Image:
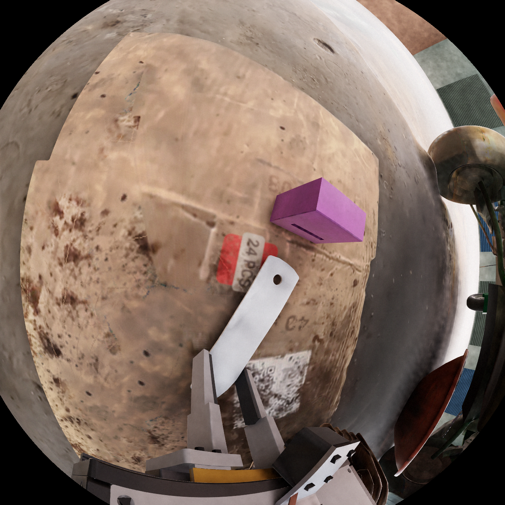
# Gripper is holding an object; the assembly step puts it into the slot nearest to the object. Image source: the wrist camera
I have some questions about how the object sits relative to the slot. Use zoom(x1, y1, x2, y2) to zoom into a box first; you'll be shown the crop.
zoom(150, 170, 390, 410)
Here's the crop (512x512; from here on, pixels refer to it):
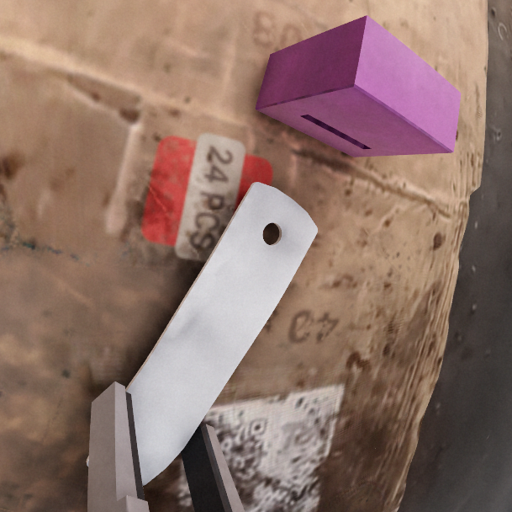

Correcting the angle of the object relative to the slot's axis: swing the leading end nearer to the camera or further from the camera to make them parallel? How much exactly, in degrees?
Nearer, 11°

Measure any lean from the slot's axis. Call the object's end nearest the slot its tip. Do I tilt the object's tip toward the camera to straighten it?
Yes.

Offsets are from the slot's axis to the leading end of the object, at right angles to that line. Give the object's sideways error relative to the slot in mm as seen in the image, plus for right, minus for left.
-10.7 mm

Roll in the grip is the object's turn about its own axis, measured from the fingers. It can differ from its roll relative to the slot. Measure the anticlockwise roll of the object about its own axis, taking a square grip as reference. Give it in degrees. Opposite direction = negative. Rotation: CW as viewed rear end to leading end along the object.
+7

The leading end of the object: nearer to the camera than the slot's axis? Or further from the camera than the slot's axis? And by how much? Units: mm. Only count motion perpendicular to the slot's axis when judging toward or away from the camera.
Nearer, 4.2 mm

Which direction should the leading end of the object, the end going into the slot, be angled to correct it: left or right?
left

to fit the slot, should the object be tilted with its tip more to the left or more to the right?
left

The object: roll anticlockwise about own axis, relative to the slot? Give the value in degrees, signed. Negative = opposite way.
+6

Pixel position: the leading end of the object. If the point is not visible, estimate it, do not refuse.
(292, 200)

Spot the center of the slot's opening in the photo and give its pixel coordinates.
(337, 133)

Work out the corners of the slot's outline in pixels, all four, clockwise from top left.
(299, 115), (308, 114), (371, 148), (363, 149)

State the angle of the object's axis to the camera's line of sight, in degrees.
73°

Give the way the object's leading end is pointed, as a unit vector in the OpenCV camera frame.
[0.52, -0.81, 0.26]

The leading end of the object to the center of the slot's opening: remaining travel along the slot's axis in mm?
30.5 mm

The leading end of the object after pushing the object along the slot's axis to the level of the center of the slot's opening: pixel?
(311, 123)
